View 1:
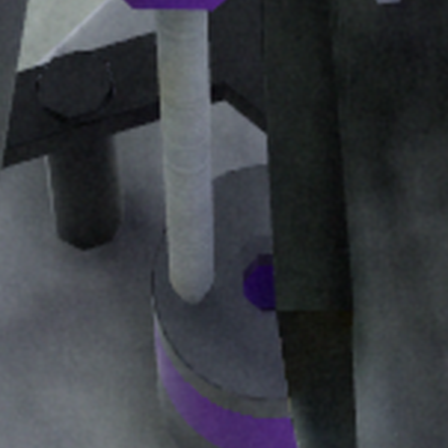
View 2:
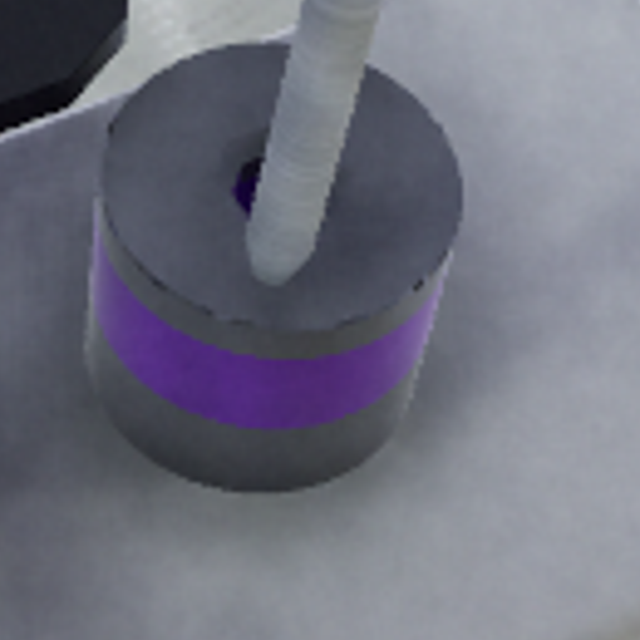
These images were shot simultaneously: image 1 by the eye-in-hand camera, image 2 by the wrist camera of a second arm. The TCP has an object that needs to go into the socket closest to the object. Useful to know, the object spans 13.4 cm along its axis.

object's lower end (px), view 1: [192, 292]
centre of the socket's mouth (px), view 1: [272, 275]
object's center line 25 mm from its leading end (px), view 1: [188, 181]
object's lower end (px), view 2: [271, 271]
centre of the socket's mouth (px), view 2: [281, 178]
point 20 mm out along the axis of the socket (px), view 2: [311, 3]
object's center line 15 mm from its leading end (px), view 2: [303, 149]
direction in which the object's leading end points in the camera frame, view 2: [-0.06, 0.54, 0.84]
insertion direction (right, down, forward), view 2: [-0.02, 0.55, 0.83]
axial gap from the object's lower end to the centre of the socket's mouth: 0.9 mm
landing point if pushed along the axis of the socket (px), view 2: [270, 278]
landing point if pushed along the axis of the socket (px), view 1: [192, 296]
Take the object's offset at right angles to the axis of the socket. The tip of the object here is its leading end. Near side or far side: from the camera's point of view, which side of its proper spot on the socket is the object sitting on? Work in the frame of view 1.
Near side
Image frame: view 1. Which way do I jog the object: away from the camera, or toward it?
away
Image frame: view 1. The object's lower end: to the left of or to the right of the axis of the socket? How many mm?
9.3 mm left
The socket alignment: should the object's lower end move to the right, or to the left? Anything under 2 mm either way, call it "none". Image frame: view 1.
right
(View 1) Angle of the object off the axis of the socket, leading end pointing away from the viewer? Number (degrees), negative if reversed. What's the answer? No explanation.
3
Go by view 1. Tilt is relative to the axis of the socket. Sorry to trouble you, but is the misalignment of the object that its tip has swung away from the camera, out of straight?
Yes
